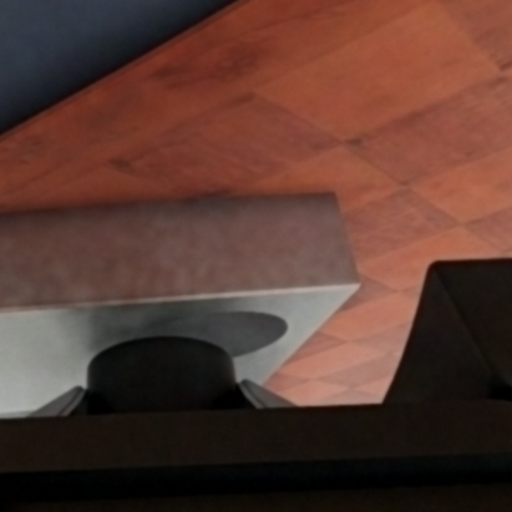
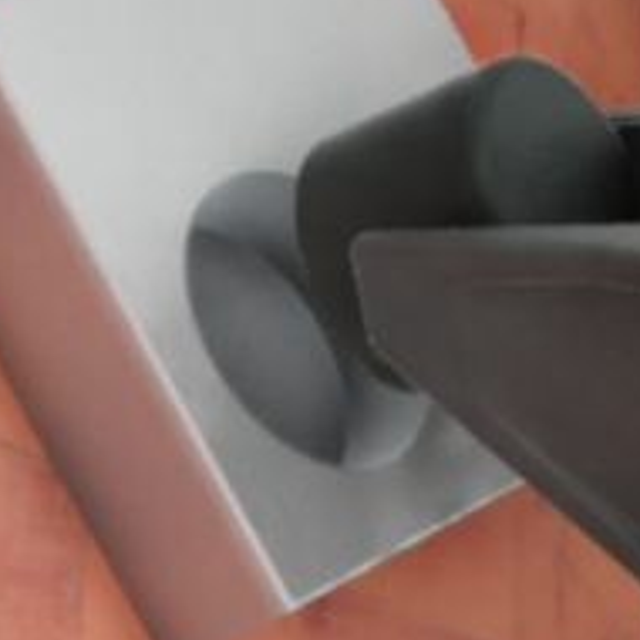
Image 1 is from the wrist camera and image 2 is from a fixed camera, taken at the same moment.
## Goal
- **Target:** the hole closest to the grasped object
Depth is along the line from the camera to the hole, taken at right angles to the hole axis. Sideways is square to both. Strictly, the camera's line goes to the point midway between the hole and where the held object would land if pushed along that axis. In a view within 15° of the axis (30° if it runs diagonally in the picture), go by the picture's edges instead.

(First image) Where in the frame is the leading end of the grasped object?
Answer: (160, 368)
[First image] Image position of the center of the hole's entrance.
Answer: (205, 341)
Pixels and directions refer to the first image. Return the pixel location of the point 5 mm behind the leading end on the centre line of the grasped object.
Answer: (161, 394)
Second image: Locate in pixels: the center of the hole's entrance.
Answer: (310, 317)
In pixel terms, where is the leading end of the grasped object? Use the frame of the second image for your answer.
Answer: (380, 264)
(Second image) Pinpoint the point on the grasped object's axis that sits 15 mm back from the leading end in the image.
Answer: (497, 215)
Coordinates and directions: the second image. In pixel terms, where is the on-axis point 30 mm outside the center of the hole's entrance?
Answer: (514, 190)
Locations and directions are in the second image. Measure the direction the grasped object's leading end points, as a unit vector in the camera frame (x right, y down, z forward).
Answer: [-0.74, 0.32, 0.59]
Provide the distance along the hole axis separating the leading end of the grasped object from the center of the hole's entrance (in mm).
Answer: 4
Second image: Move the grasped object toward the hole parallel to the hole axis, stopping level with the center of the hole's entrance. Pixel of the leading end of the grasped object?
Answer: (355, 280)
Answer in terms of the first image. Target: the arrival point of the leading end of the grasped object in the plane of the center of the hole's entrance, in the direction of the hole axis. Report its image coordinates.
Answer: (158, 347)
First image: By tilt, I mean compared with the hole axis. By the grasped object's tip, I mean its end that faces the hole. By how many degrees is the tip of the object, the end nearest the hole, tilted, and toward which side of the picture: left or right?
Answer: 5° to the right
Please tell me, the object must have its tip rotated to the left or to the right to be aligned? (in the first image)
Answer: To the left.
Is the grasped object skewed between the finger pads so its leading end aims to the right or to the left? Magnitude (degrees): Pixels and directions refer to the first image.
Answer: 0°
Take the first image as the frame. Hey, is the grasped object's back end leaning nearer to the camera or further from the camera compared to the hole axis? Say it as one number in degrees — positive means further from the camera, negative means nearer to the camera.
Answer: -9
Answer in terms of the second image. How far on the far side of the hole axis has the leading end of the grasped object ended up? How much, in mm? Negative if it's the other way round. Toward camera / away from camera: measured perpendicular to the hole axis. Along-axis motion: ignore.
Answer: 9
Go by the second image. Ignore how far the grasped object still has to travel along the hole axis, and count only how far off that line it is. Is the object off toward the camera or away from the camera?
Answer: away from the camera
